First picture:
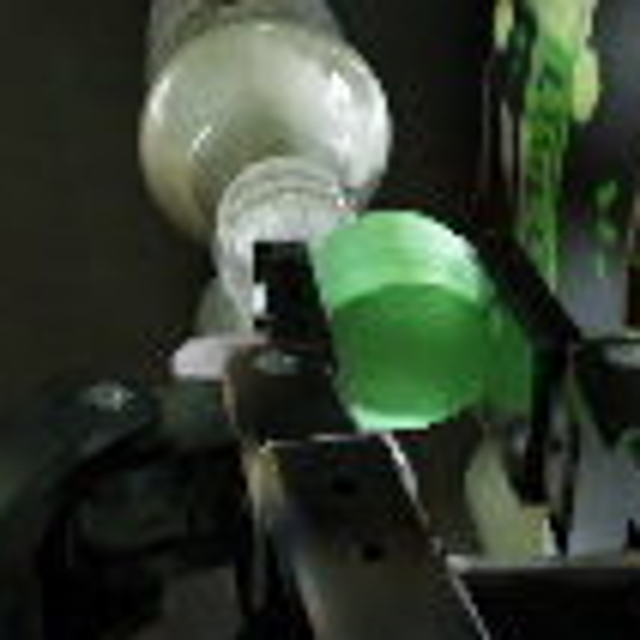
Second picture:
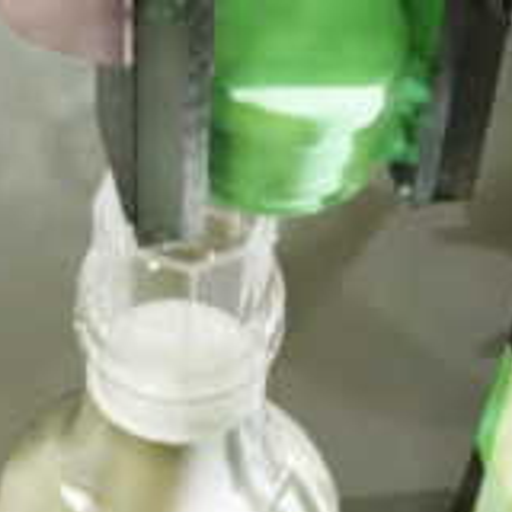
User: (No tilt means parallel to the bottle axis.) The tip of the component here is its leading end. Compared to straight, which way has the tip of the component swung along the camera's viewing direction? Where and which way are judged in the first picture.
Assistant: Toward the camera
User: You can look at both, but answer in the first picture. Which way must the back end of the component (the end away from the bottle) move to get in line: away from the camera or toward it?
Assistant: Toward it
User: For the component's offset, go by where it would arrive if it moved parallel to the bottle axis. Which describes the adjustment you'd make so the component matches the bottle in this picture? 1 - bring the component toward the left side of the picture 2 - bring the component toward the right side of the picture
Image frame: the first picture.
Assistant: 1
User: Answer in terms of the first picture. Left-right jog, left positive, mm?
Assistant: 11.7 mm
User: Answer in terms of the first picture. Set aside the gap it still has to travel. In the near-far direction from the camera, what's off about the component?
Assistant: It's too near the camera.
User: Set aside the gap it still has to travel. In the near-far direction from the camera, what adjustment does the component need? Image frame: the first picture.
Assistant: Move it farther from the camera.
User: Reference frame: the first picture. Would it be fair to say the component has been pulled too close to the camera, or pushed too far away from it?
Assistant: pulled
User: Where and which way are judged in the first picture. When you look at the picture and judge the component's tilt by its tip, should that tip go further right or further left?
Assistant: The tip should go further left.
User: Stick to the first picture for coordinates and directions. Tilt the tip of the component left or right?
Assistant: Left
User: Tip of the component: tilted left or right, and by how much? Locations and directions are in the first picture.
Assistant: Right by 2°
